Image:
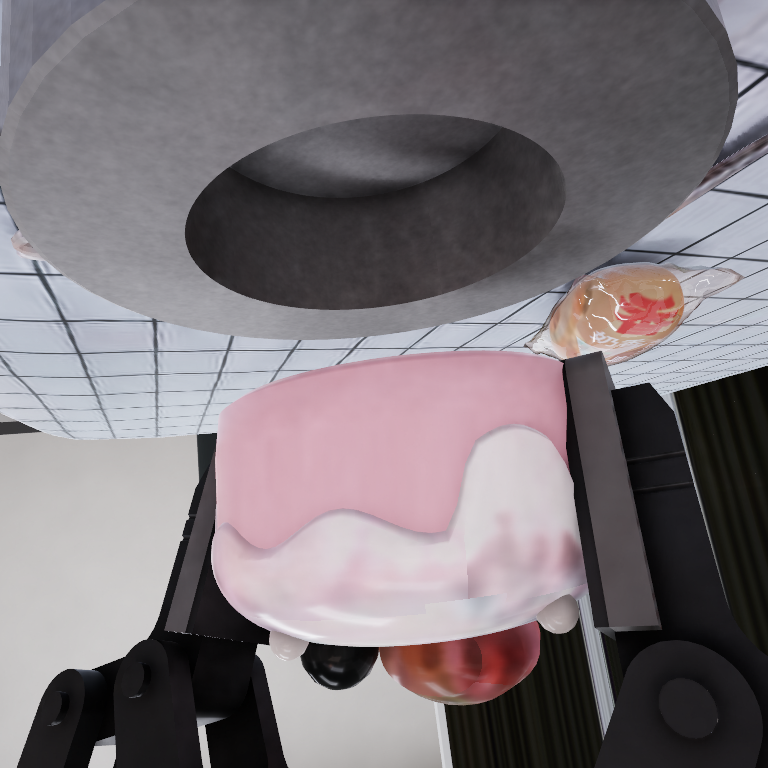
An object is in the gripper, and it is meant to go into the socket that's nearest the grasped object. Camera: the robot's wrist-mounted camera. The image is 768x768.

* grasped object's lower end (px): (399, 397)
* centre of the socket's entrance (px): (378, 242)
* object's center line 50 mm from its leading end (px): (434, 695)
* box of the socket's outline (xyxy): [184, 115, 565, 309]
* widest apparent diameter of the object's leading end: 355 px
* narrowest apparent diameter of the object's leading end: 73 px
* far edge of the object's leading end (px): (402, 422)
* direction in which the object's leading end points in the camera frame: [-0.11, -0.97, 0.22]
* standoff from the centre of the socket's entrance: 29.3 mm
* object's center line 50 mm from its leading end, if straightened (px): (439, 693)
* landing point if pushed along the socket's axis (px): (379, 250)
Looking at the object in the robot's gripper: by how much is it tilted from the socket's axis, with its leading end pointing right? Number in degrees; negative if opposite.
1
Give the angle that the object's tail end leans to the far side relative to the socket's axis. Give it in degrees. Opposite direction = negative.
0
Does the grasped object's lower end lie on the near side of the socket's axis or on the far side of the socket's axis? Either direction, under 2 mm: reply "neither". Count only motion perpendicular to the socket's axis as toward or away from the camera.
far side
